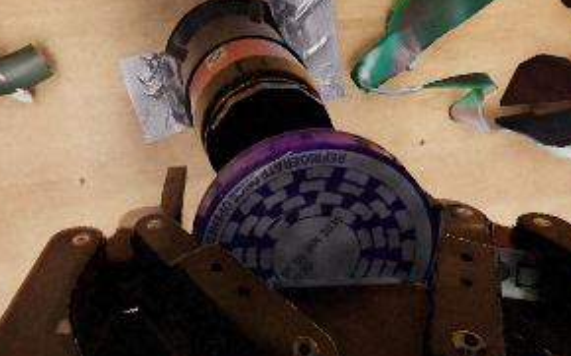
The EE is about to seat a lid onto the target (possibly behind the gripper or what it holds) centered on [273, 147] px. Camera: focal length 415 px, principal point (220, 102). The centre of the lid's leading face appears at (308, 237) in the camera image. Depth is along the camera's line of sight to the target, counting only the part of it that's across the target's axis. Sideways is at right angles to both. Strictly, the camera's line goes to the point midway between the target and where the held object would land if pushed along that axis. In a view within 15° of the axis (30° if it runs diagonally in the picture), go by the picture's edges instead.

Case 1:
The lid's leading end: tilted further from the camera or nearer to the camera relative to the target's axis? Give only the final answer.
Further

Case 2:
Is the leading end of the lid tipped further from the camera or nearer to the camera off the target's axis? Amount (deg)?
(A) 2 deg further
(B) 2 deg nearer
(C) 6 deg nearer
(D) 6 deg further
D

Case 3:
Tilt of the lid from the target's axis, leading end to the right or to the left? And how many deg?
0 deg

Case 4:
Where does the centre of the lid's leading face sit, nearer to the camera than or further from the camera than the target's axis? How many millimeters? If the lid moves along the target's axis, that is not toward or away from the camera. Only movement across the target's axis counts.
13.0 mm nearer
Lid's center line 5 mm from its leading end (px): (312, 248)
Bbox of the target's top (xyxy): [211, 87, 334, 199]
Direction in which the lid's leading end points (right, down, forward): [-0.06, -0.27, 0.96]
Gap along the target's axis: 75.8 mm
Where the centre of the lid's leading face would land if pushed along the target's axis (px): (258, 126)
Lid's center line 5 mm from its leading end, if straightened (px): (313, 250)
